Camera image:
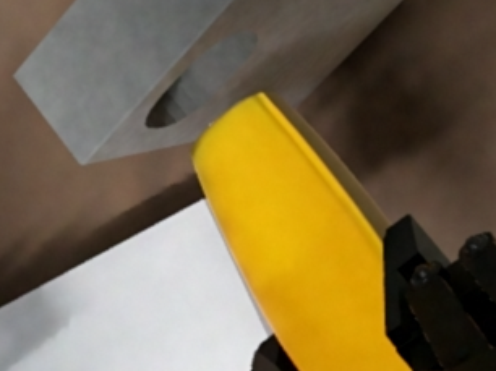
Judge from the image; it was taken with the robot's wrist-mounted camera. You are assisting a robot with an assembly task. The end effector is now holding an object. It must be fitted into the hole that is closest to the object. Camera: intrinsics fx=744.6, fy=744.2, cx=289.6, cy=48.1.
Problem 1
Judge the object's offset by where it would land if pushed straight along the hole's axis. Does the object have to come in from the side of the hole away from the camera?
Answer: Yes
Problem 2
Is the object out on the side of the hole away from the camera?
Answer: Yes
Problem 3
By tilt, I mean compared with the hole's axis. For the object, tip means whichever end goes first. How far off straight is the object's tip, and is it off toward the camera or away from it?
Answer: 8°, away from the camera
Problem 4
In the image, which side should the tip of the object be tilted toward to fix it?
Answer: Left
